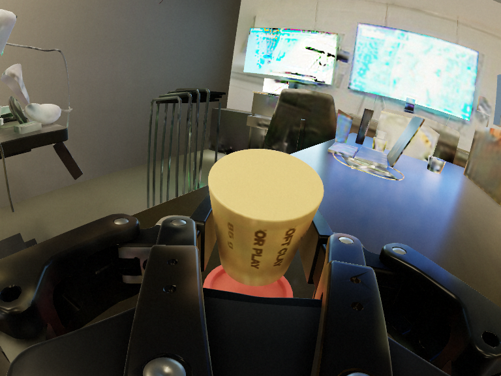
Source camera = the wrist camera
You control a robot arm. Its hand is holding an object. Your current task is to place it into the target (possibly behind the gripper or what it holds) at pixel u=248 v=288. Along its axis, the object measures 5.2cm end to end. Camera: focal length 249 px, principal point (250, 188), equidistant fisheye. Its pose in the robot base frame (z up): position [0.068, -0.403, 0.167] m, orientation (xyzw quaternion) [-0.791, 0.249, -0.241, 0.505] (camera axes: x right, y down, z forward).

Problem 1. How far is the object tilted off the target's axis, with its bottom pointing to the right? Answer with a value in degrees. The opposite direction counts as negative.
+0.6
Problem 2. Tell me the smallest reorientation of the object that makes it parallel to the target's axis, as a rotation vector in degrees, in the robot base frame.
[-11, 13, 0]
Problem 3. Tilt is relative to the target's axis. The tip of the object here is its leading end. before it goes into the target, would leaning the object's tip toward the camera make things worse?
no
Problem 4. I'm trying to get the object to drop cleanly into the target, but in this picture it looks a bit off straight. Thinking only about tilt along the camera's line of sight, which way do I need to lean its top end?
Away from the camera
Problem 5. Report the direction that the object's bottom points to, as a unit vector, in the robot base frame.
[0.22, 0.19, -0.96]
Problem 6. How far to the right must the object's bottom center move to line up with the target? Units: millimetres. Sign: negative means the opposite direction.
-0.1
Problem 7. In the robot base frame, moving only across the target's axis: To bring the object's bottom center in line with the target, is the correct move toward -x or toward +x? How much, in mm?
+x, 0.1 mm
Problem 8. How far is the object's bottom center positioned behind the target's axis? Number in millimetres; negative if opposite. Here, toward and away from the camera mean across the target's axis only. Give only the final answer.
-0.3
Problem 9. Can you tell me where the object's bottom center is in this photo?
(254, 256)
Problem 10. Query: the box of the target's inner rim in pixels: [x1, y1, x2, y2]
[210, 264, 286, 318]
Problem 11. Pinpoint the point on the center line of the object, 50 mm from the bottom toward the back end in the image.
(266, 182)
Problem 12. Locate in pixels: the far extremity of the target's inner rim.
(253, 265)
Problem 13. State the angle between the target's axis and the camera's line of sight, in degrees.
45.1 degrees
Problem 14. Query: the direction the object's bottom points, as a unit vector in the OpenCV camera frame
[-0.08, 0.78, 0.63]
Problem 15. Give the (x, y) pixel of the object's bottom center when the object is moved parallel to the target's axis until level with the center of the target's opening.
(248, 289)
